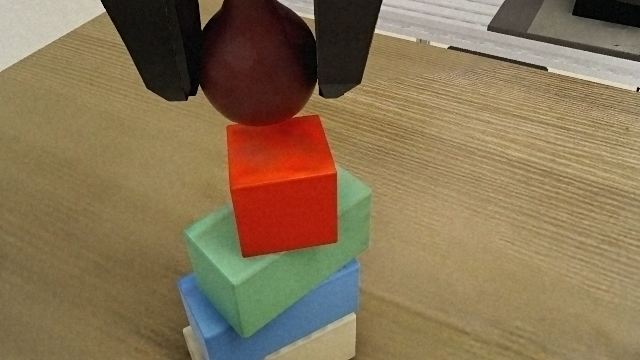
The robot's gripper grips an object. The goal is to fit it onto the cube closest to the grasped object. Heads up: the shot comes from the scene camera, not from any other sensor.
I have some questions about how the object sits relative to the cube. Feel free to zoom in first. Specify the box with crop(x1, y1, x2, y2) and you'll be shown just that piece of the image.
crop(90, 0, 370, 280)
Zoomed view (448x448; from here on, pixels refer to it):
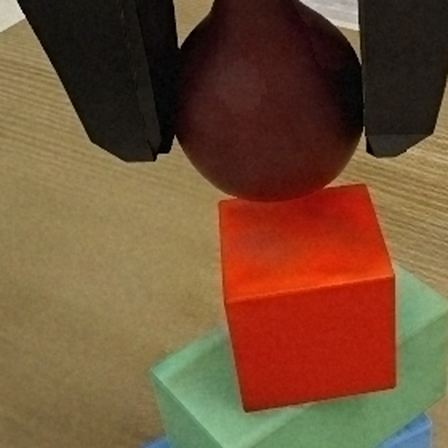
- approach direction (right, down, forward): [0.03, 0.74, 0.67]
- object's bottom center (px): [274, 141]

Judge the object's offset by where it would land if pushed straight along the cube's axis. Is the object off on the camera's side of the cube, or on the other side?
the other side

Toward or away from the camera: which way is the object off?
Away from the camera
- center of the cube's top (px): [299, 235]
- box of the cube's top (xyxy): [212, 179, 397, 301]

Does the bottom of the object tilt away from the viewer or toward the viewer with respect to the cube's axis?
away

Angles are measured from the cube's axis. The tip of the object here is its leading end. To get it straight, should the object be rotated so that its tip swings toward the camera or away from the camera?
Toward the camera
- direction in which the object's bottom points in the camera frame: [0.02, 0.59, 0.81]
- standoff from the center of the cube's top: 0.0154 m
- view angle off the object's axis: 46°

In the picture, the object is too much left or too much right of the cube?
Too much left
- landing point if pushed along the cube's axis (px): [282, 213]
